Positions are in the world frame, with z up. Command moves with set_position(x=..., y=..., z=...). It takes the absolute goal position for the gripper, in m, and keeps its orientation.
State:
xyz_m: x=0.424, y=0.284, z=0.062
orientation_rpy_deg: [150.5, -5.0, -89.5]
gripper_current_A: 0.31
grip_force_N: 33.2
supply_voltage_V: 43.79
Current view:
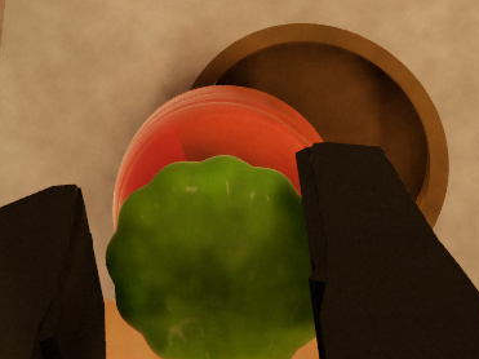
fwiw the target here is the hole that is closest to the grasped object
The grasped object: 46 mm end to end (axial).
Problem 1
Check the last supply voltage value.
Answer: 43.79 V
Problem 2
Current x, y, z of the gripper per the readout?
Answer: x=0.424, y=0.284, z=0.062
